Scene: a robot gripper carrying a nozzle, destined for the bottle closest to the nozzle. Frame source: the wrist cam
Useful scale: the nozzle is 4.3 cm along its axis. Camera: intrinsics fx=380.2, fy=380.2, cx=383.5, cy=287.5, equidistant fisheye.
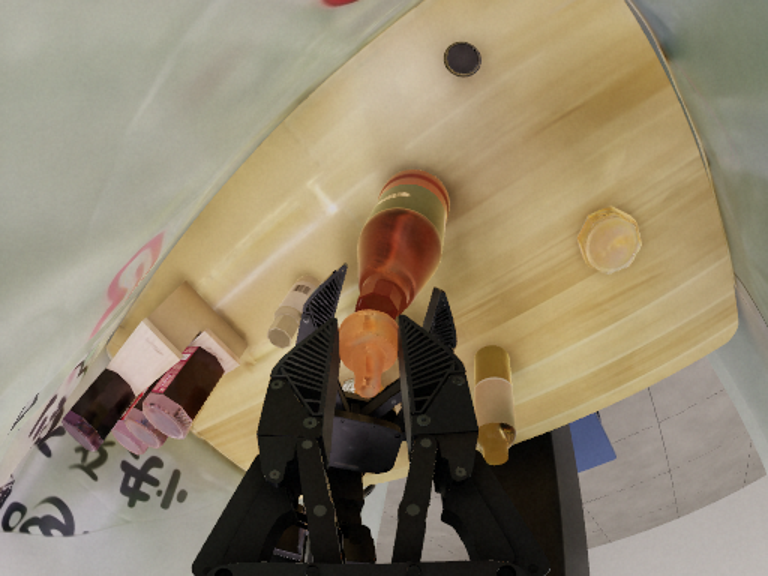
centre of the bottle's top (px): (376, 310)

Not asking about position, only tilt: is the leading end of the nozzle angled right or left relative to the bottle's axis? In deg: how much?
left, 10.5°

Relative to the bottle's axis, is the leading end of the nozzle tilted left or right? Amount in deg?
left, 10.5°
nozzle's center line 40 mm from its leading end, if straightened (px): (350, 389)
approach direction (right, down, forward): [0.18, -0.52, 0.83]
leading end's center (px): (369, 334)

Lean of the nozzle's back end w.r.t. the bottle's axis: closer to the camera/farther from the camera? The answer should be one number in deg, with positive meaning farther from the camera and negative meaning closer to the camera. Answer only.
-4.5
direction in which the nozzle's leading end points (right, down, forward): [-0.02, -0.51, 0.86]
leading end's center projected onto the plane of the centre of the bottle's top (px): (375, 314)

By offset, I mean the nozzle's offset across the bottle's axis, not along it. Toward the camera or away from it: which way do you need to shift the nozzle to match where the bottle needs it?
Toward

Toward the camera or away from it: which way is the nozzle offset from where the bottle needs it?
Away
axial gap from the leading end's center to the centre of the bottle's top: 18 mm
